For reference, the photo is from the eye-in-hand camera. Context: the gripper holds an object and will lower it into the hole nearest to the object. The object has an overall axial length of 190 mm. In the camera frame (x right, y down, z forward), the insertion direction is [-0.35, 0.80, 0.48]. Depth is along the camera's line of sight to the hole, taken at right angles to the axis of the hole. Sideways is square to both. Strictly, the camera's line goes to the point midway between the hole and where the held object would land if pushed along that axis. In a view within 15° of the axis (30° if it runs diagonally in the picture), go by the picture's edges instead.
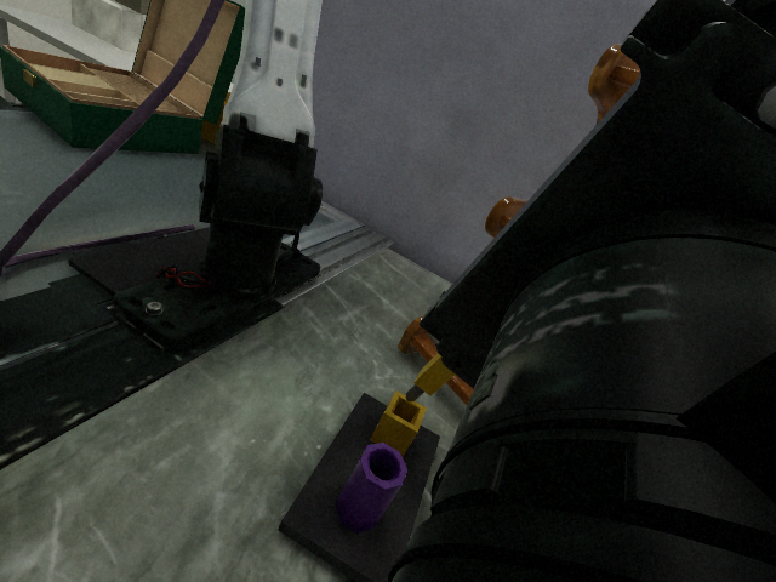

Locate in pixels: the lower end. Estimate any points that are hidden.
[408, 398]

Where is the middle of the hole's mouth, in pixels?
[406, 410]

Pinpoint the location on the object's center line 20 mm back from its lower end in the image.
[423, 384]

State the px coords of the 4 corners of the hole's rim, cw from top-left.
[399, 397], [419, 408], [413, 424], [392, 411]

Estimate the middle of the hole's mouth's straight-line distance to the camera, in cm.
28.1 cm

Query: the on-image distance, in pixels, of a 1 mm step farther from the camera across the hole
1.0

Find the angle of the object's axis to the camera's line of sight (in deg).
42

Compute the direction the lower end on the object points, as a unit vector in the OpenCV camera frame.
[-0.46, 0.64, 0.61]

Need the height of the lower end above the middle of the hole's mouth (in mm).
9.9

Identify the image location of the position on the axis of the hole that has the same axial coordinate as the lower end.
[411, 401]

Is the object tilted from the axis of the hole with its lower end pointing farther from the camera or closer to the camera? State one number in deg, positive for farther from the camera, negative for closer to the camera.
8

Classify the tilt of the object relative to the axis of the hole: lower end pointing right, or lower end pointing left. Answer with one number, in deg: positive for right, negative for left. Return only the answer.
-12
